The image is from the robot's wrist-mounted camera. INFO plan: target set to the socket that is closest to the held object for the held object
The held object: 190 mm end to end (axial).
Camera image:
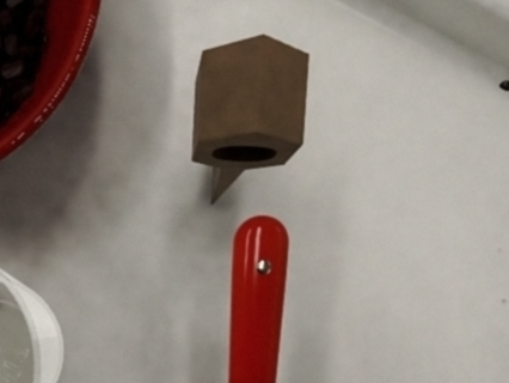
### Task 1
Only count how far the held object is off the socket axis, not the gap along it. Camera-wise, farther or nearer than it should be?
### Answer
Nearer
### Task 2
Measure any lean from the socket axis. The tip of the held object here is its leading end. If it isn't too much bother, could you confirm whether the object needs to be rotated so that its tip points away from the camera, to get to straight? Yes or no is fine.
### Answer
Yes
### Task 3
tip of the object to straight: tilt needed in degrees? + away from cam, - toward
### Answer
+4°
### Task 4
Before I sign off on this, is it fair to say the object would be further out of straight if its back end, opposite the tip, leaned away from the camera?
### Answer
Yes
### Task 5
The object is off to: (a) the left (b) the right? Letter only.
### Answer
b
